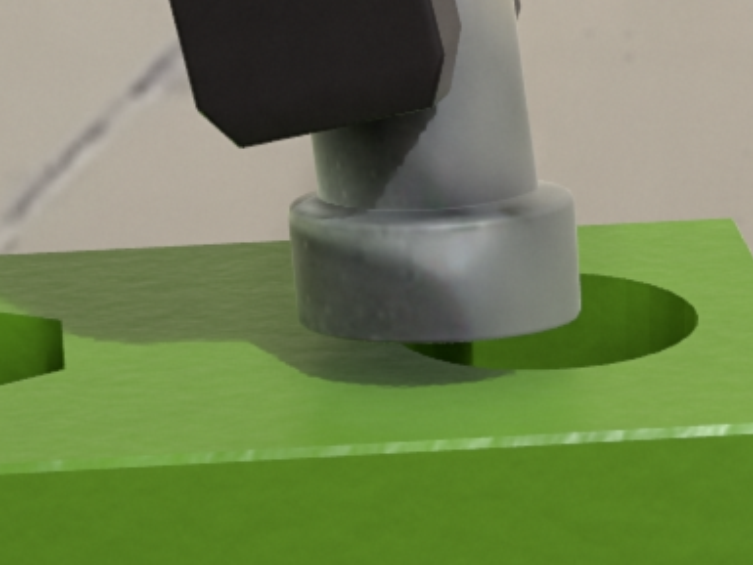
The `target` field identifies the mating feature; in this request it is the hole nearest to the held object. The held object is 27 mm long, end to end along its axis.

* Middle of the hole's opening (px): (542, 319)
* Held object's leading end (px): (439, 319)
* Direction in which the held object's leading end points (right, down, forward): [0.04, 0.98, 0.18]
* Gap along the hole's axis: 2.8 mm
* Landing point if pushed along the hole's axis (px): (439, 355)
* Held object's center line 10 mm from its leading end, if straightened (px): (436, 186)
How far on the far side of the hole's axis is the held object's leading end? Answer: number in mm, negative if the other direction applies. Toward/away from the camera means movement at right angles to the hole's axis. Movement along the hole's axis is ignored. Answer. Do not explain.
-7.8
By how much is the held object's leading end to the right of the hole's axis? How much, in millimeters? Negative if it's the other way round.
-7.5
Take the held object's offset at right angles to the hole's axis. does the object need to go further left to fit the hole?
no
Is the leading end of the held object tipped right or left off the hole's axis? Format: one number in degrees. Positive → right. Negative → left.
1.0
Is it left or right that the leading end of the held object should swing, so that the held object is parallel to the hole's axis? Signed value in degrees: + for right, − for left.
-1.0
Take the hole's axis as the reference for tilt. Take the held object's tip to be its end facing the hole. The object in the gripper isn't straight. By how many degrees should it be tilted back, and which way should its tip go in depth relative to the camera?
8.5°, tip away from the camera
